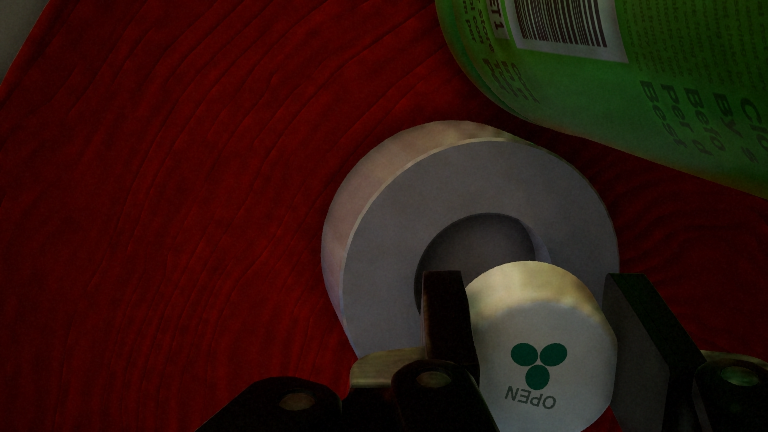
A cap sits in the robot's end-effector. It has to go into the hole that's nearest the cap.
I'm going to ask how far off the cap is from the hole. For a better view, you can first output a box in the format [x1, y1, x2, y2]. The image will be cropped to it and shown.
[360, 100, 680, 420]
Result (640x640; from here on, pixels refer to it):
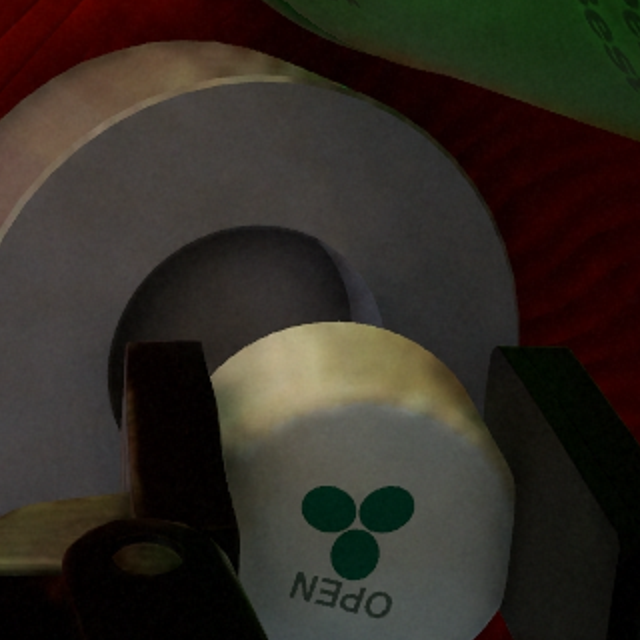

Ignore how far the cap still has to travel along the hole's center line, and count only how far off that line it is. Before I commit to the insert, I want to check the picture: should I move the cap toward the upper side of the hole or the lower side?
Move it toward the upper side in the picture.

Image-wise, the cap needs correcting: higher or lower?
Higher

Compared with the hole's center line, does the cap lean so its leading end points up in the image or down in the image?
up

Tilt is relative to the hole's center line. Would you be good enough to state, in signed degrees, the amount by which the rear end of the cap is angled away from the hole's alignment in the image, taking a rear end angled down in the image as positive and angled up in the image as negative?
+4°

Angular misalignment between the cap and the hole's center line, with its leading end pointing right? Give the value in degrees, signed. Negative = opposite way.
11

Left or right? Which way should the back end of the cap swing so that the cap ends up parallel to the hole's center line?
right
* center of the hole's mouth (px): [248, 366]
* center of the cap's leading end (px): [326, 463]
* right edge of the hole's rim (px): [385, 357]
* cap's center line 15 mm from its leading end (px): [351, 534]
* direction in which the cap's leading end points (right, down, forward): [-0.01, -0.30, 0.95]
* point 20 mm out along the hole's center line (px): [310, 426]
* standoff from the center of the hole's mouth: 23 mm
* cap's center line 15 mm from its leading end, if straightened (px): [383, 521]
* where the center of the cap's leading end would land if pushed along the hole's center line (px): [254, 391]
